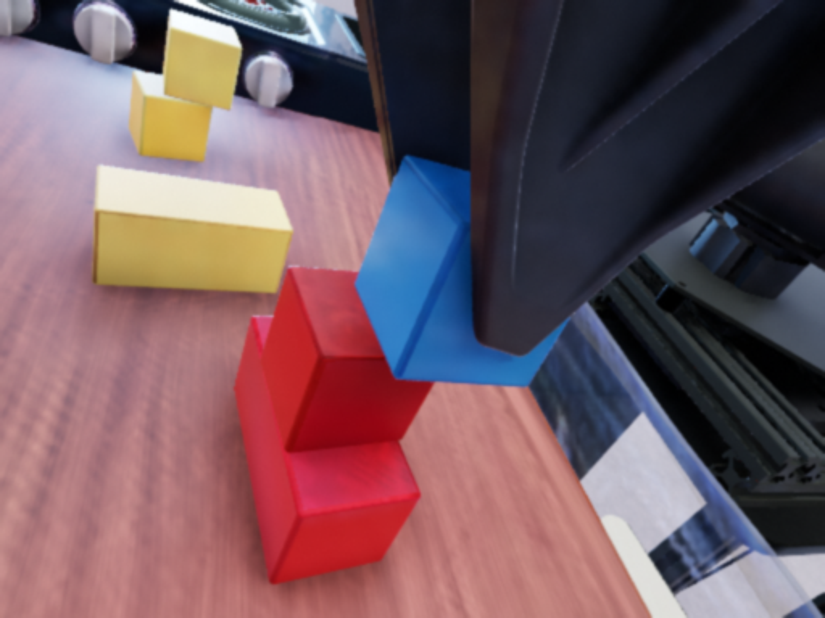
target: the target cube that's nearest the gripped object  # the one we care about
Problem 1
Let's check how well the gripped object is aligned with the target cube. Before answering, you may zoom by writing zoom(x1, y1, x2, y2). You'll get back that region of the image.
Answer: zoom(200, 160, 640, 600)
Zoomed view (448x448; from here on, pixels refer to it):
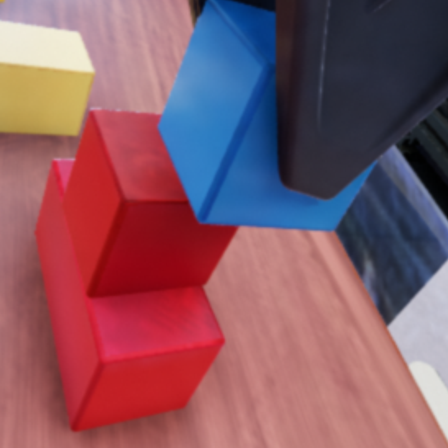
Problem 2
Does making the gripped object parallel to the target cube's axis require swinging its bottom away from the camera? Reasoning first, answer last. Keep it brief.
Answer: If it were straight, the gripped object would be seen about 55° from end-on
It's seen about 61° from end-on
Its tail end leans 61 - 55 = 6° away from the camera, so its bottom points toward the camera
Answer: Yes
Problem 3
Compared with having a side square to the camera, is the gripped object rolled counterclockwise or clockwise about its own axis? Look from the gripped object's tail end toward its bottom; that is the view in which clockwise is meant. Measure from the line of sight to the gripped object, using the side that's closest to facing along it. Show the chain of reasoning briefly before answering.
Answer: Across its bottom, its midline runs from [173, 171] to [300, 185]
Square to the camera, that would run from [175, 147] to [307, 210]
So it's rolled about 35° counterclockwise
Answer: Counterclockwise
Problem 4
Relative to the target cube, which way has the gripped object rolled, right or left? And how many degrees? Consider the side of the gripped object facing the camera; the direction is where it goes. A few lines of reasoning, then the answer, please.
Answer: Across its bottom, its midline runs from [173, 171] to [300, 185]
Matched to the target cube, that would run from [175, 175] to [297, 181]
So it's rolled about 5° left
Answer: Left, 5°
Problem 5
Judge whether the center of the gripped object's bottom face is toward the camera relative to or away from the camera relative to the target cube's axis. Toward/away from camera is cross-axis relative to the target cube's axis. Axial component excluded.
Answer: Toward
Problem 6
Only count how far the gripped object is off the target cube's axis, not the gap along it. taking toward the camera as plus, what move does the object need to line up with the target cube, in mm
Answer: -7.6 mm
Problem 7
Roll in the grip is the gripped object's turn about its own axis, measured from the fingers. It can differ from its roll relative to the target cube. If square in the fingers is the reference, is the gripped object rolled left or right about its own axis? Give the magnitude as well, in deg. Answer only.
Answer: Left, 6°
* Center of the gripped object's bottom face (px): [240, 178]
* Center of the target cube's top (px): [171, 152]
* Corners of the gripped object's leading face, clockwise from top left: [154, 127], [272, 145], [334, 234], [196, 225]
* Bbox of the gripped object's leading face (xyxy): [154, 127, 334, 234]
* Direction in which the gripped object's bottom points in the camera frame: [-0.35, 0.81, 0.47]
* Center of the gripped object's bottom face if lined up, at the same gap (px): [181, 128]
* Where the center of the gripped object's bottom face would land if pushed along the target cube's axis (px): [228, 202]
